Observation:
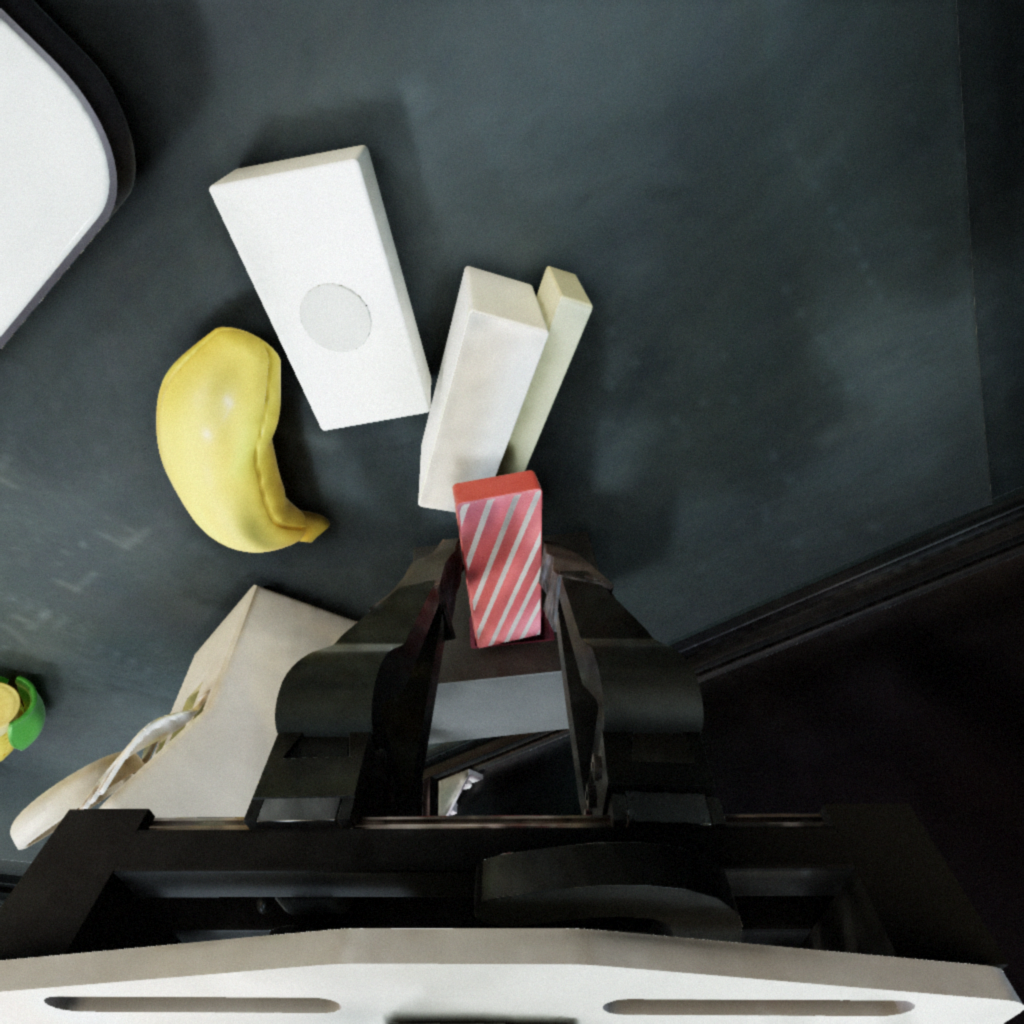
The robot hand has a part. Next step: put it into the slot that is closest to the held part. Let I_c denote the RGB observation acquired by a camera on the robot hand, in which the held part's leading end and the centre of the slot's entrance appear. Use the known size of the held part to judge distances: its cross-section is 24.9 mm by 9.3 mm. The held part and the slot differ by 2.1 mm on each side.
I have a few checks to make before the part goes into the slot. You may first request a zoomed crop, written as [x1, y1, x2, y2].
[380, 430, 660, 710]
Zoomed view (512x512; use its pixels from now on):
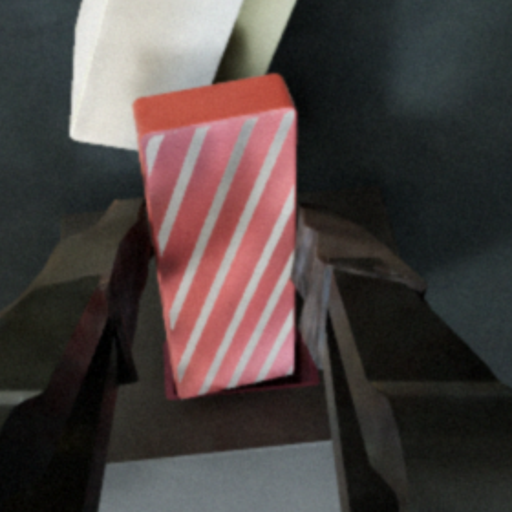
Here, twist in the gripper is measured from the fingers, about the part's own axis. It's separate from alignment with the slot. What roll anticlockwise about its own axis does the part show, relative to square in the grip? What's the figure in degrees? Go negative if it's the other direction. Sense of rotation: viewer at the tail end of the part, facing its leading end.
13
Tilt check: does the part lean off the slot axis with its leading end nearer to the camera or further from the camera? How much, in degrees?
1° further
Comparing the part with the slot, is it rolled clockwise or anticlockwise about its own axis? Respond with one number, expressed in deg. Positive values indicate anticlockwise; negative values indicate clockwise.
8
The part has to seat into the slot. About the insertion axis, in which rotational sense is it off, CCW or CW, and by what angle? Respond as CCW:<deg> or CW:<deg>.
CCW:8
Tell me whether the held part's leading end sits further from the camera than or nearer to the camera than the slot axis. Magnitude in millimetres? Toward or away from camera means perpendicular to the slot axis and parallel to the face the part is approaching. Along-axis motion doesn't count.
3 mm nearer
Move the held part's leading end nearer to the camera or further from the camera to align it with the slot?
Further
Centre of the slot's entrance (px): (240, 362)
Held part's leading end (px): (232, 369)
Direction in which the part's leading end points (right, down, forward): [0.03, 0.72, 0.70]
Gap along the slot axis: 2 mm
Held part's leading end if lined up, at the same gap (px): (239, 356)
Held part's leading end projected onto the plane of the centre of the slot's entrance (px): (232, 375)
